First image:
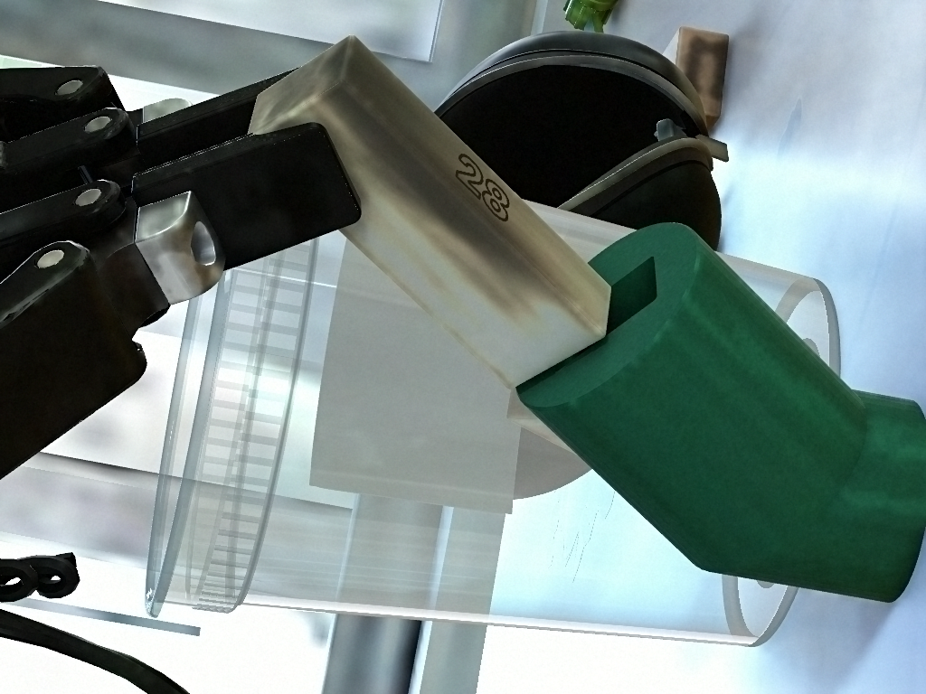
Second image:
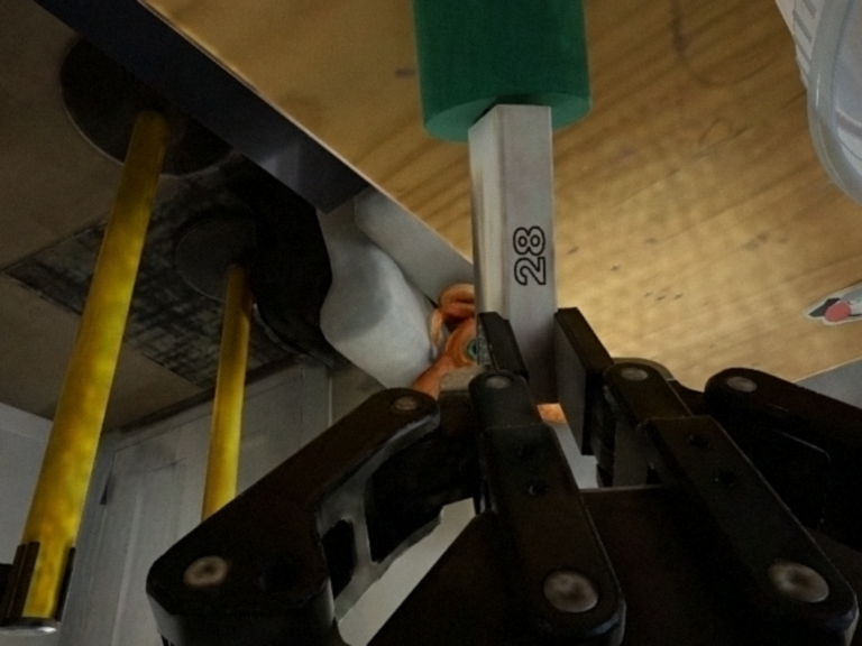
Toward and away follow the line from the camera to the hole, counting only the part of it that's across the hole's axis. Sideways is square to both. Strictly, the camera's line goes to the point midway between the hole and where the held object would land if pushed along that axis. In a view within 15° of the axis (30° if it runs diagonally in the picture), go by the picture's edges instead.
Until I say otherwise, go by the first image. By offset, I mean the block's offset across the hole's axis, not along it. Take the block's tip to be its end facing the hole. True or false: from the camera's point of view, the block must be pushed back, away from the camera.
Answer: False
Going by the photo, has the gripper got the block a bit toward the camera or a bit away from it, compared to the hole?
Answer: A bit away from the camera, 2.0 mm.
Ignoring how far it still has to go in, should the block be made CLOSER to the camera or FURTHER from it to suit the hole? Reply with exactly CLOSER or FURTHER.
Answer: CLOSER
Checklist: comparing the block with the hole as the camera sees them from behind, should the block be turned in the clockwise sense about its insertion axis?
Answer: No
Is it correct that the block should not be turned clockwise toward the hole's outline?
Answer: Yes
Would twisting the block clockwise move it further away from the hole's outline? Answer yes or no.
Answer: Yes
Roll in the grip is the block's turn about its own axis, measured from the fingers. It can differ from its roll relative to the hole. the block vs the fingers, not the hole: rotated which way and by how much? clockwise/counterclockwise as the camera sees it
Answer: clockwise, 12°
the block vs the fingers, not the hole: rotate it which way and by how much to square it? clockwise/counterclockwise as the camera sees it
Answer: counterclockwise, 12°
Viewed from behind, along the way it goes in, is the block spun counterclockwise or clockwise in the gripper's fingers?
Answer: clockwise
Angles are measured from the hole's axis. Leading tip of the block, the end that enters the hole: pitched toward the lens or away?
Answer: Away
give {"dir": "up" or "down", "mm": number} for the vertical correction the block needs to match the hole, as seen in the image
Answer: {"dir": "up", "mm": 9.4}
